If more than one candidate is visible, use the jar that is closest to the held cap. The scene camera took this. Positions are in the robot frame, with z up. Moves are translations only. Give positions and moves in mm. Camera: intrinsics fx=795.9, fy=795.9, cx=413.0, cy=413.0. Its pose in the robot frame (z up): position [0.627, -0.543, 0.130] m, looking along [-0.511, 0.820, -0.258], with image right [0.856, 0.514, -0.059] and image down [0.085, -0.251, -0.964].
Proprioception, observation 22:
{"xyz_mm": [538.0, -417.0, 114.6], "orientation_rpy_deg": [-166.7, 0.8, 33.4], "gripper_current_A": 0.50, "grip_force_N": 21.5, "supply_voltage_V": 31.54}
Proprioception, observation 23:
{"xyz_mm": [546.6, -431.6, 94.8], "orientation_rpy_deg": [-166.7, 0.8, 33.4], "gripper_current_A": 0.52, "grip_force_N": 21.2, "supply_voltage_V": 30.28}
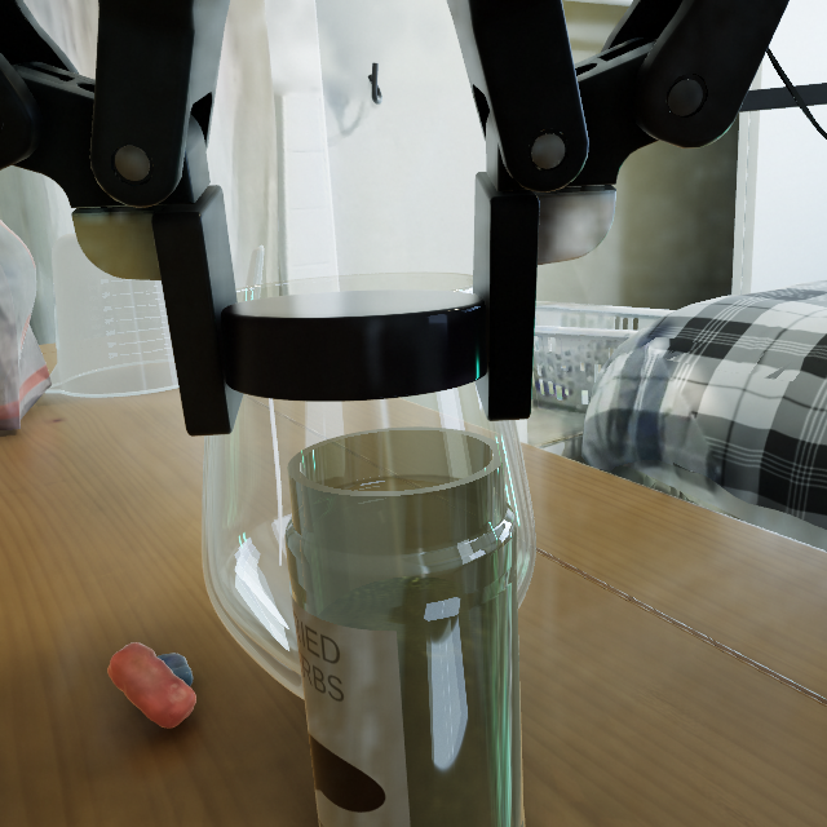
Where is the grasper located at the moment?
[546.6, -431.6, 94.8]
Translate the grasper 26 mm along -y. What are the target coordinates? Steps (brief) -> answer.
Now at [546.6, -431.6, 94.8]
Move by [0.0, -26.0, 0.0]
x: 546.6 + 0.0 = 546.6
y: -431.6 - 26.0 = -457.6
z: 94.8 + 0.0 = 94.8
Answer: [546.6, -457.6, 94.8]
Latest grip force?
21.2 N
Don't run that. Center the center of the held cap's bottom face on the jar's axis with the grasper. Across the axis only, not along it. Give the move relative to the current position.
[3.4, 4.7, 0.0]
